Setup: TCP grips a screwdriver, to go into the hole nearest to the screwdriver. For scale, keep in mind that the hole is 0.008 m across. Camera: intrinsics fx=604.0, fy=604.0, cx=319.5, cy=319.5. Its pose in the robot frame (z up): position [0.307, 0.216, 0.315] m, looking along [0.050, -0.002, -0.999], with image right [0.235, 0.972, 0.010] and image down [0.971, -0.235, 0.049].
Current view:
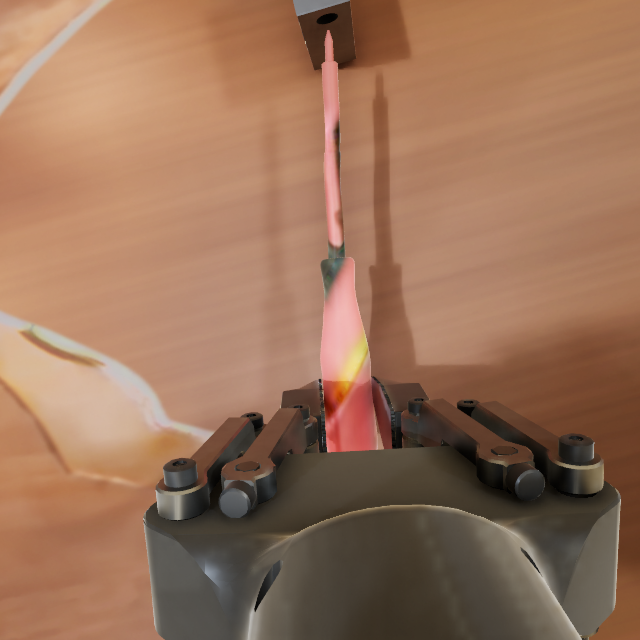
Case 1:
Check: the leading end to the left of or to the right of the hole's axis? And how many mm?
left, 0.6 mm
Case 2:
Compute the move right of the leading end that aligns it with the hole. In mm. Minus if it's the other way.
0.6
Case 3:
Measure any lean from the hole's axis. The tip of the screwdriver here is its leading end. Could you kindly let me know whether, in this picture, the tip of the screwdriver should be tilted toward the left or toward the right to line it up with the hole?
The tip should be tilted toward the left.
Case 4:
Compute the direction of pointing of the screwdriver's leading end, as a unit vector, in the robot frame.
[-0.98, 0.17, 0.01]
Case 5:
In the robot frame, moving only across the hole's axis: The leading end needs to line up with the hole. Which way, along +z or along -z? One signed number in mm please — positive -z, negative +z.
-3.5
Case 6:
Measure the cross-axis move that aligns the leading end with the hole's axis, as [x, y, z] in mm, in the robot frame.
[0.0, 0.1, 3.5]
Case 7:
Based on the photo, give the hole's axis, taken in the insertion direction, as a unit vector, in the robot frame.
[-1.00, 0.00, 0.00]
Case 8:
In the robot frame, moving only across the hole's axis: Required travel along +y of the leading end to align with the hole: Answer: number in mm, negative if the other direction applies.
0.1
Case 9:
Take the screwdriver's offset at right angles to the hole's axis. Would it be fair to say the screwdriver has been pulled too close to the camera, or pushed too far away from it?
pushed
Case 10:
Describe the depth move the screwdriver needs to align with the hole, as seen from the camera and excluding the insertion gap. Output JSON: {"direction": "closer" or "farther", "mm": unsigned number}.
{"direction": "closer", "mm": 3.5}
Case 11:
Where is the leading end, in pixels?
(328,30)
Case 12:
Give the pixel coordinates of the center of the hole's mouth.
(327,18)
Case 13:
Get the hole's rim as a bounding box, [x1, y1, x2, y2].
[316, 13, 338, 24]
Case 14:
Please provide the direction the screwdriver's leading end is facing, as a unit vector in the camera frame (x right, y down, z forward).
[-0.06, -1.00, -0.06]
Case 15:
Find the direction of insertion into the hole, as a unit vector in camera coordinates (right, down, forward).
[-0.24, -0.97, -0.05]
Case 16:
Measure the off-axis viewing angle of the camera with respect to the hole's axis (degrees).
67°
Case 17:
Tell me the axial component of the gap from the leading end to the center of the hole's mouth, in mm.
2.6 mm
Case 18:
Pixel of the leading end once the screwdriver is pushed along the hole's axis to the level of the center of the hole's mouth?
(326,23)
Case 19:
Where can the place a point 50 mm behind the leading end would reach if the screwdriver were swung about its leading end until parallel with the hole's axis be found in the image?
(360,165)
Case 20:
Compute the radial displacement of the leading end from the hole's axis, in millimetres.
3.5 mm
